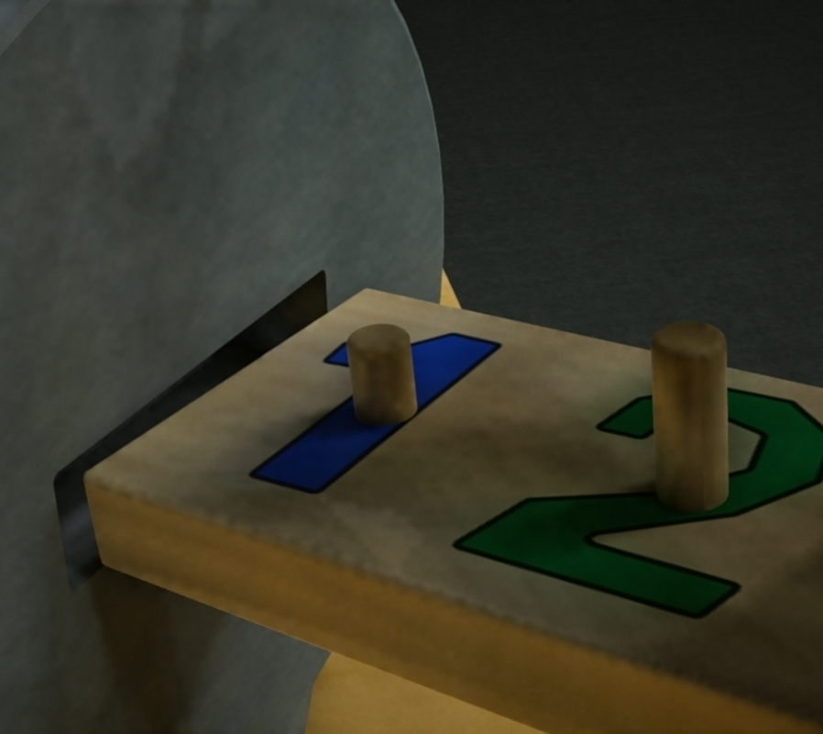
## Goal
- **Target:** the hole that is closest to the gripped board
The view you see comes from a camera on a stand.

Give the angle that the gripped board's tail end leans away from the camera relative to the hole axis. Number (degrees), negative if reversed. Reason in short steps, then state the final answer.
If it were straight, the gripped board would be seen about 59° from end-on
It's seen about 51° from end-on
Its tail end leans 59 - 51 = 8° towards the camera, so its leading end points away from the camera
Final answer: -8

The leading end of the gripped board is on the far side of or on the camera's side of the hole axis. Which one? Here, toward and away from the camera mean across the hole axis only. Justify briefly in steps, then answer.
Leading end at (241, 415), hole at (208, 417)
Gap along the axis ≈ 5.5 mm
Pushed straight in, it lands at (205, 404)
Its miss has a component of 6.4 px towards the camera
Scale that way ≈ 4.21 px/mm
Offset = 6.4 / 4.21 = 1.5 mm
Final answer: camera's side

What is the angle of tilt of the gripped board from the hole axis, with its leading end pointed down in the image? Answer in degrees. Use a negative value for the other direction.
1
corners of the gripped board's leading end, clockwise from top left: (77, 472), (364, 284), (374, 368), (98, 566)
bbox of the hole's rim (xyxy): [52, 267, 330, 594]
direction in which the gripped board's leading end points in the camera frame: [-0.81, -0.20, 0.56]
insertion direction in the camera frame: [-0.87, -0.24, 0.44]
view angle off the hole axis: 58 degrees
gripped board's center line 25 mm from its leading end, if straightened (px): (417, 468)
